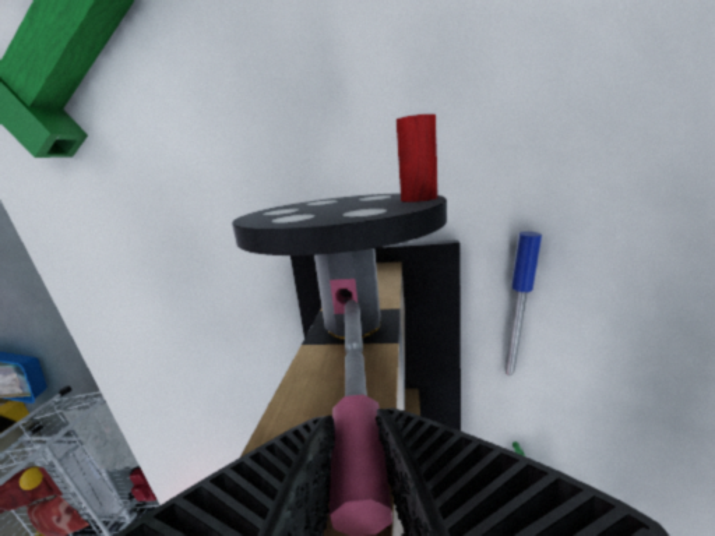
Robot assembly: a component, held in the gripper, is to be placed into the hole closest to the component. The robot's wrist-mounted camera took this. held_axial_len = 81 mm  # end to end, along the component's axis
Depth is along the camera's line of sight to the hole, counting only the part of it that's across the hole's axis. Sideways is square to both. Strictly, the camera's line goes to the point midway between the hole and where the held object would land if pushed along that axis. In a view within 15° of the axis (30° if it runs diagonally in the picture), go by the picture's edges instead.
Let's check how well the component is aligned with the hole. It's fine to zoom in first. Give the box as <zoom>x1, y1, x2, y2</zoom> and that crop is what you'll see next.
<zoom>270, 240, 410, 380</zoom>
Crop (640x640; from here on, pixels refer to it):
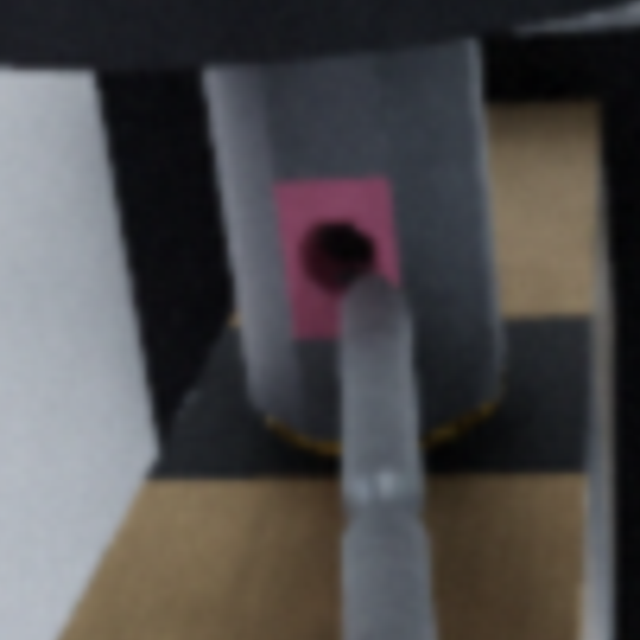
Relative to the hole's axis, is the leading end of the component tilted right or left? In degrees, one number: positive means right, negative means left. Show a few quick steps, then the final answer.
Leading end at (373, 287)
30 mm back along its center line: (382, 500)
If it were straight, that would be at (310, 461)
The difference has a component of 81.9 px right
At about 13.6 px/mm, that's 81.9 / 13.6 = 6.0 mm
Its back end leans asin(6.0 / 30) = 12° that way, so its leading end points left
=> -12
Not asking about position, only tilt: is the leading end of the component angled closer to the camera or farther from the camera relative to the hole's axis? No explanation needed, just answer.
Closer
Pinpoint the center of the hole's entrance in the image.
(340, 259)
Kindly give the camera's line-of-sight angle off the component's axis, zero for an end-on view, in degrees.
31°
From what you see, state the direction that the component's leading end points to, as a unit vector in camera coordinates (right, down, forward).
[-0.04, -0.43, 0.90]
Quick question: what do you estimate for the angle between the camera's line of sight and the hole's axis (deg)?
26°
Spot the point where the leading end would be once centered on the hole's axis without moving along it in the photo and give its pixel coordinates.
(331, 279)
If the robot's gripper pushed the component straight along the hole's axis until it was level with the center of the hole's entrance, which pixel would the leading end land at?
(380, 265)
